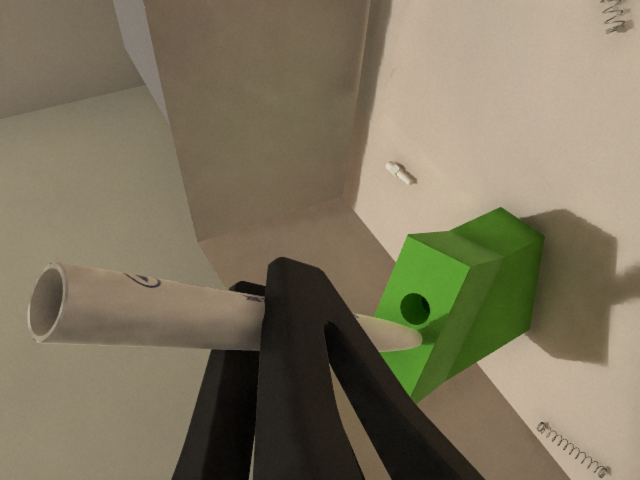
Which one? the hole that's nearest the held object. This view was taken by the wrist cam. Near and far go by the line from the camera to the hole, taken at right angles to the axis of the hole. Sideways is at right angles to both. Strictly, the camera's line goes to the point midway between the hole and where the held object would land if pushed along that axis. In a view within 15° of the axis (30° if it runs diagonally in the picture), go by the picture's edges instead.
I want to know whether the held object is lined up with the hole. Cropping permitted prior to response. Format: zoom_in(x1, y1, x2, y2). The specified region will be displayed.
zoom_in(330, 250, 480, 400)
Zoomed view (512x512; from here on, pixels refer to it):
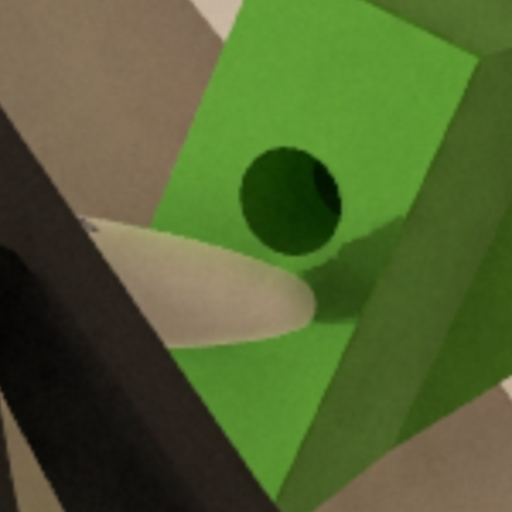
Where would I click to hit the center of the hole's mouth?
(289, 201)
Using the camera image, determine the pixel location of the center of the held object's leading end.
(293, 303)
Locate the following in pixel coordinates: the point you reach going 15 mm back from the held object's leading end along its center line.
(210, 295)
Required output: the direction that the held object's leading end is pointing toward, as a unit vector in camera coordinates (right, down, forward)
[0.60, 0.21, 0.77]
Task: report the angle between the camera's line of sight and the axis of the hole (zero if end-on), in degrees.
27
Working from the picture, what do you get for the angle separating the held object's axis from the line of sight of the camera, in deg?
26
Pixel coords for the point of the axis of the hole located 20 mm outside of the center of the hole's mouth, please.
(182, 243)
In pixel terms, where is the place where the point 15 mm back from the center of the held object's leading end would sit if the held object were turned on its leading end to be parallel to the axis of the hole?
(215, 344)
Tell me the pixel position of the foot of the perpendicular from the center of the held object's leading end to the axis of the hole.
(282, 204)
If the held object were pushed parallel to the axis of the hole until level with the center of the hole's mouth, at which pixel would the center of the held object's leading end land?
(300, 300)
